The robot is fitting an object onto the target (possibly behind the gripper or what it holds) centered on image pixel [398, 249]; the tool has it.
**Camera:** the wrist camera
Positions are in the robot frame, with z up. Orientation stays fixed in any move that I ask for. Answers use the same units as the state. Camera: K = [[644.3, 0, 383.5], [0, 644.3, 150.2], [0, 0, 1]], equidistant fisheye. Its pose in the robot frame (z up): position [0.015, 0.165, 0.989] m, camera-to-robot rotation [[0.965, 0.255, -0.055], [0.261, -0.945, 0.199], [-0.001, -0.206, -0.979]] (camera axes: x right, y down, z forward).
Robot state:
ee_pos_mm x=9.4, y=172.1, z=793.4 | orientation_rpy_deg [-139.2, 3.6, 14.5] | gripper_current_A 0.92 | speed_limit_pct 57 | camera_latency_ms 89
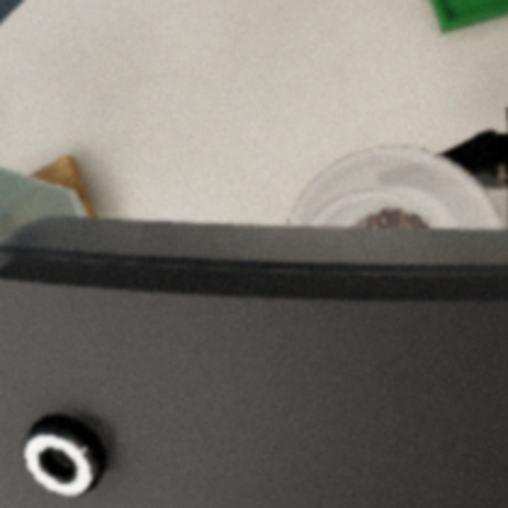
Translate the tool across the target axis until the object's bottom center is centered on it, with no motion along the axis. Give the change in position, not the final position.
x=6.7, y=6.6, z=0.0
